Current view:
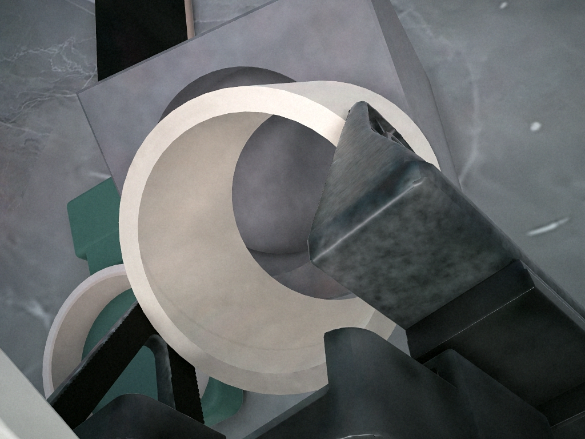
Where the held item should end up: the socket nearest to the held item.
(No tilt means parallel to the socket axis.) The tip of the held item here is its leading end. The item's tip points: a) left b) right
b
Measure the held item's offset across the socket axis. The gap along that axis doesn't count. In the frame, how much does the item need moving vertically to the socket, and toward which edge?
2.3 mm, toward the top edge
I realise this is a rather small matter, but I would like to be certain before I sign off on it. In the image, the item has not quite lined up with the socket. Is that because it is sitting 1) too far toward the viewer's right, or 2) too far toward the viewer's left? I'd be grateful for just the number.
1
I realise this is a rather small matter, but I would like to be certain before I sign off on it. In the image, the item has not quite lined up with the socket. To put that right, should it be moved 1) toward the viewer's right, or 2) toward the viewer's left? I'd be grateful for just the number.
2
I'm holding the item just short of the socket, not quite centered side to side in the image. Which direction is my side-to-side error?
Rightward.
